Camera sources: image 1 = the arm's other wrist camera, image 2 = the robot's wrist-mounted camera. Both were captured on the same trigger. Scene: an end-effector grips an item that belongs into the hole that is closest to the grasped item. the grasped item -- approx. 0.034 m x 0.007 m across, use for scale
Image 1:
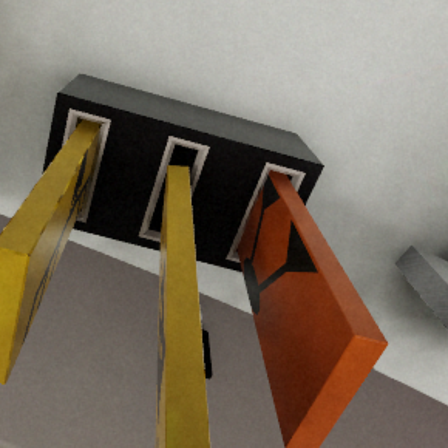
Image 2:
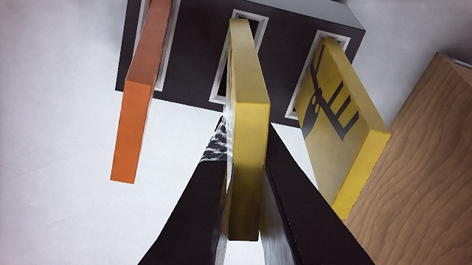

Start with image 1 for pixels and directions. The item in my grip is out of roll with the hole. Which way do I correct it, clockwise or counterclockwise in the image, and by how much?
Clockwise, by 11°.
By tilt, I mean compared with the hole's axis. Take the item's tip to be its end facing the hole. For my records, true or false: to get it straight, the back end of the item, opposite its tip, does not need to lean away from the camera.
True
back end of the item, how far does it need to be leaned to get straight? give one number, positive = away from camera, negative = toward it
-10°
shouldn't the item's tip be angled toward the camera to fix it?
no
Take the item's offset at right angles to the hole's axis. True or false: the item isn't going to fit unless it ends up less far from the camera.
True
